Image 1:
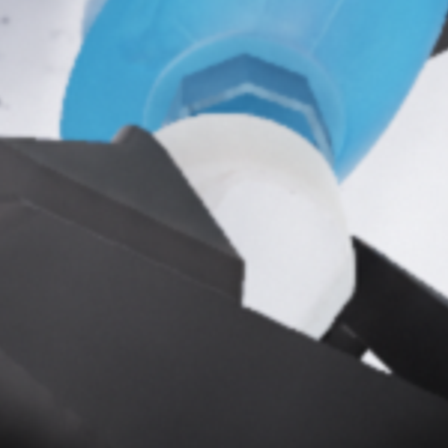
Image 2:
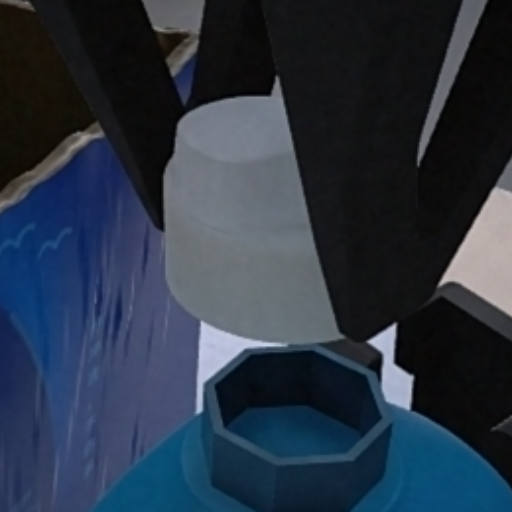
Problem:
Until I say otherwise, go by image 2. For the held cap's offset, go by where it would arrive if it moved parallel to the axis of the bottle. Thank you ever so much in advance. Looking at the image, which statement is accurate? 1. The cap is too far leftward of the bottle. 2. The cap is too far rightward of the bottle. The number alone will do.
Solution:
1

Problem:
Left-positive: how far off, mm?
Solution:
3 mm

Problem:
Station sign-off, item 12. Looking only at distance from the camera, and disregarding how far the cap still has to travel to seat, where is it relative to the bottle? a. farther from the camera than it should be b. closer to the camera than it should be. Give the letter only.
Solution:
a

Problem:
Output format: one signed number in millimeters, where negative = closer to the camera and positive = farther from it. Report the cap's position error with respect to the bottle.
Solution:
3
